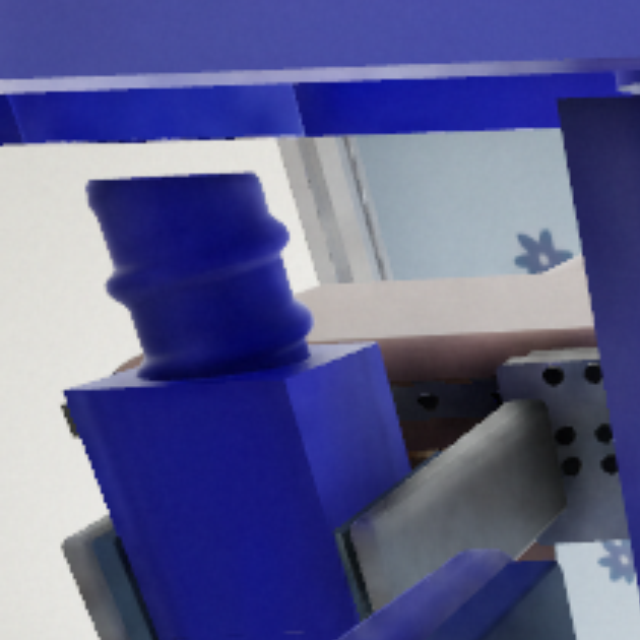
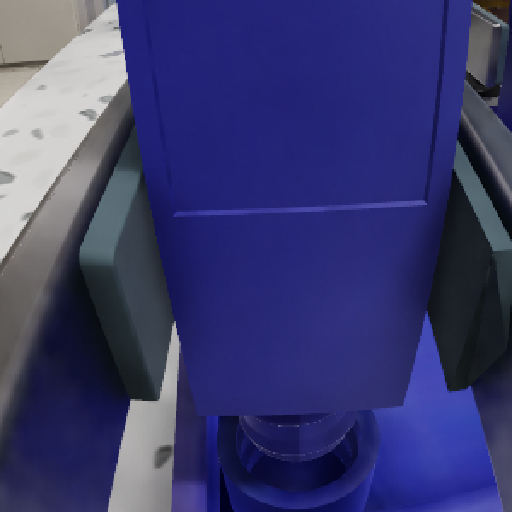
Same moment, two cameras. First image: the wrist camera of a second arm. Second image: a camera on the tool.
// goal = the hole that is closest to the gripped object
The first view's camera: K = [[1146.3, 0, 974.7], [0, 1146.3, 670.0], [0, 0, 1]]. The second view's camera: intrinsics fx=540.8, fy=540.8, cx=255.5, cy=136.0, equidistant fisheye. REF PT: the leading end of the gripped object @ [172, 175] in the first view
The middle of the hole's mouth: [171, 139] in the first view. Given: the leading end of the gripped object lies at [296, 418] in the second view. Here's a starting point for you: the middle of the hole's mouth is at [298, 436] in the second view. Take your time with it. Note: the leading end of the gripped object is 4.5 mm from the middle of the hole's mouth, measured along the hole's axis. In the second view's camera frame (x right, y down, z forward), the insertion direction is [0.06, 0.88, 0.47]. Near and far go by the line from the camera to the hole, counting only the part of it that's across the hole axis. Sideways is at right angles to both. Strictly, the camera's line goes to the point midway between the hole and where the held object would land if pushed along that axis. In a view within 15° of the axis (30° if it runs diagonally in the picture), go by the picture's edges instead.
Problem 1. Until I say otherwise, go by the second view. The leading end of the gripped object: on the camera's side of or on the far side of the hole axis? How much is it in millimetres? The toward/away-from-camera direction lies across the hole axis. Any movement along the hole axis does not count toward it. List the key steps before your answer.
The second view: leading end at [296, 418], hole at [298, 436]
The first view: leading end at [172, 175], hole at [171, 139]
Let g be the gap along the axis, d the offset away from the second view's camera, and s the offset to the right in the second view
s ≈ -0.3 mm
In the second view it looks 3.7 mm out along the axis: 0.5 g + 0.87 d = 3.7
In the first view it looks 4.4 mm out along the axis: 1.0 g - 0.01 d = 4.4
Solving: g = 4.4 mm, d = 1.7 mm
So: 1.7 mm to the far side
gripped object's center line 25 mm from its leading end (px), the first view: [231, 360]
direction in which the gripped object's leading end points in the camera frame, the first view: [-0.04, -0.90, -0.43]
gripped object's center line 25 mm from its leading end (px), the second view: [296, 339]
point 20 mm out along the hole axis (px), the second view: [297, 380]
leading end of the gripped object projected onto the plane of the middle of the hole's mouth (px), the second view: [296, 429]
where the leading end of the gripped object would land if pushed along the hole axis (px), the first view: [161, 139]
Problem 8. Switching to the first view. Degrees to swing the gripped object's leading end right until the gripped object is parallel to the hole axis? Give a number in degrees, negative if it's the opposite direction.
+1
